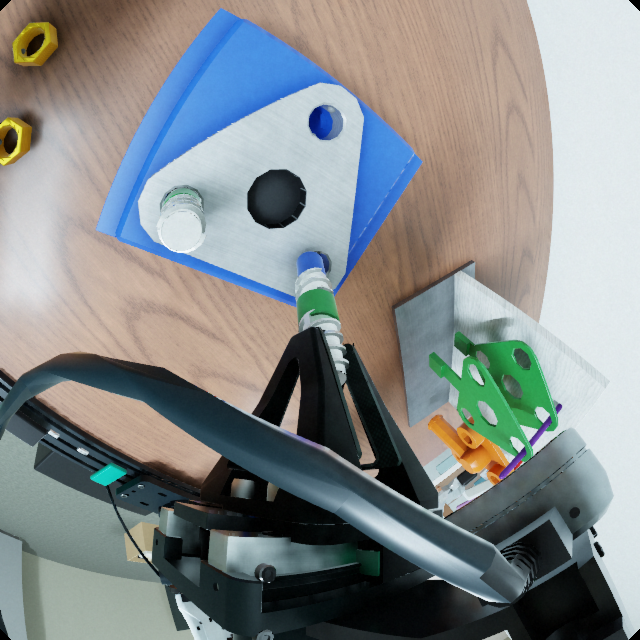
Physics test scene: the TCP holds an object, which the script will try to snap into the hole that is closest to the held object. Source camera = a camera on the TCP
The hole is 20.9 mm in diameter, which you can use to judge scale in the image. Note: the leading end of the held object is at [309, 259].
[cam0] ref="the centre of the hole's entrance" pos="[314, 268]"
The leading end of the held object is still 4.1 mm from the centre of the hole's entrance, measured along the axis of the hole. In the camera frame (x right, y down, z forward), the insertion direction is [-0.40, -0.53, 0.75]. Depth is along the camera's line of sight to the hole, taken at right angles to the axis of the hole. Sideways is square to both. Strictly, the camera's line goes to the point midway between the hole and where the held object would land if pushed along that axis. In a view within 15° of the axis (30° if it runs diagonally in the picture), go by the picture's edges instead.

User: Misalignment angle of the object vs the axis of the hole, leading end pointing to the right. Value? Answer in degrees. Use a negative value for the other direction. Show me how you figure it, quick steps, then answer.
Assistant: Leading end at [309, 259]
50 mm back along its center line: [318, 318]
If it were straight, that would be at [348, 299]
The difference has a component of 35.3 px to the left
At about 2.08 px/mm, that's 35.3 / 2.08 = 17.0 mm
Its rear end leans asin(17.0 / 50) = 20° that way, so its leading end points to the right
Final answer: 20
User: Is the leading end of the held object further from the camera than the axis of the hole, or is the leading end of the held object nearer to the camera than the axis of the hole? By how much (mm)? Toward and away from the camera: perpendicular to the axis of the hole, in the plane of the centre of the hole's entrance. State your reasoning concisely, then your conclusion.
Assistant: Leading end at [309, 259], hole at [314, 268]
Gap along the axis ≈ 4.1 mm
Pushed straight in, it lands at [306, 257]
Its miss has a component of 13.5 px nearer to the camera
Scale that way ≈ 1.34 px/mm
Offset = 13.5 / 1.34 = 10.1 mm
Final answer: Nearer, 10.1 mm
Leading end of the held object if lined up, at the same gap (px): [317, 270]
